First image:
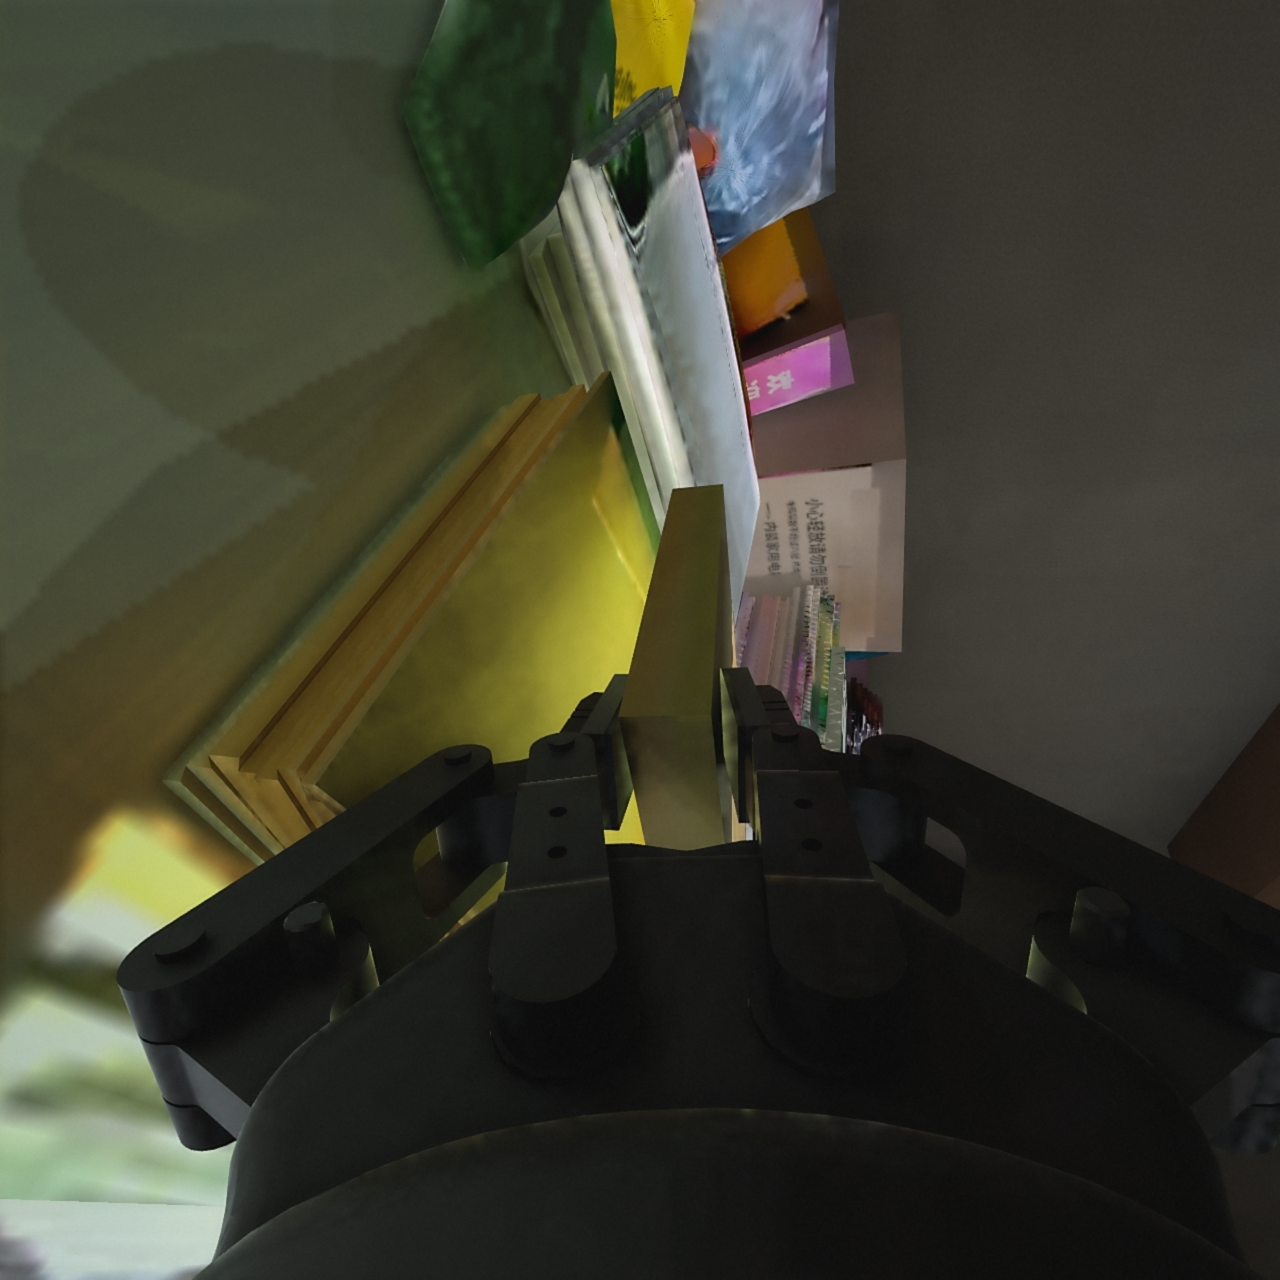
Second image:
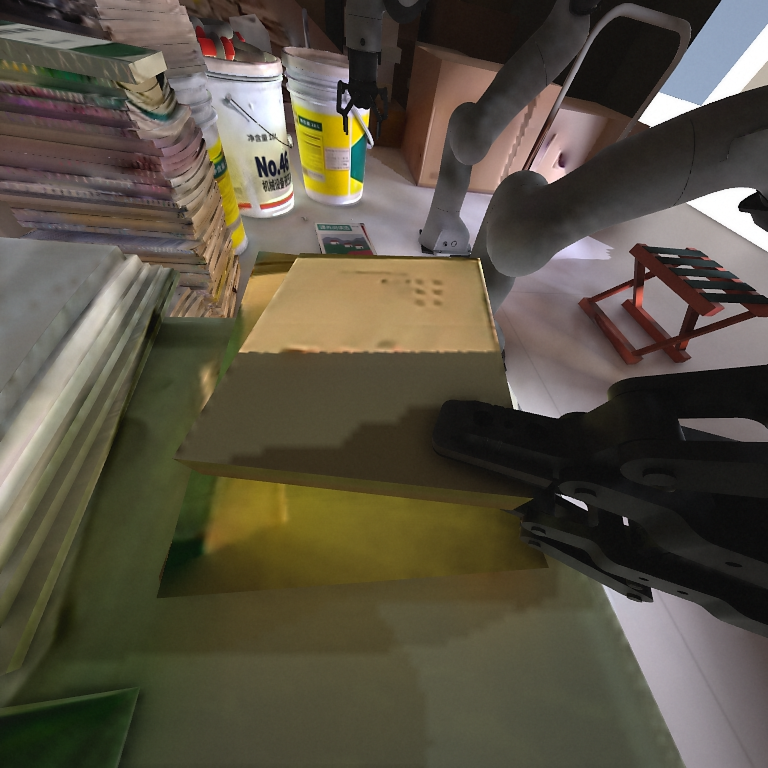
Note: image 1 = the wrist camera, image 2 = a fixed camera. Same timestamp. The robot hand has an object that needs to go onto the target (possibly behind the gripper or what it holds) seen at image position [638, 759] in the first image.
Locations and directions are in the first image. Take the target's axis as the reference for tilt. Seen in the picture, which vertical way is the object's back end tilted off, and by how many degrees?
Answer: Up, 5°
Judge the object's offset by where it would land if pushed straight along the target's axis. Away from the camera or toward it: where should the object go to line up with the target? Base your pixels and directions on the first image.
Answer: Away from it
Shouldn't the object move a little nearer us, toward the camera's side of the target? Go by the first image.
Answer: No
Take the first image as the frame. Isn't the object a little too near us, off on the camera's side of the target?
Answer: Yes
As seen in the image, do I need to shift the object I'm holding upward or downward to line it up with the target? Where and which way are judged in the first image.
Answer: upward
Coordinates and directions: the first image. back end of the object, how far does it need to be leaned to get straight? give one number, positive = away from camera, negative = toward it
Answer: -9°
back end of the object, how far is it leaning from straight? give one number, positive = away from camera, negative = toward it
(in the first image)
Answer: +9°
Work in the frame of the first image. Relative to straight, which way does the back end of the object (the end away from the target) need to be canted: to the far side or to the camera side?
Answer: Camera side
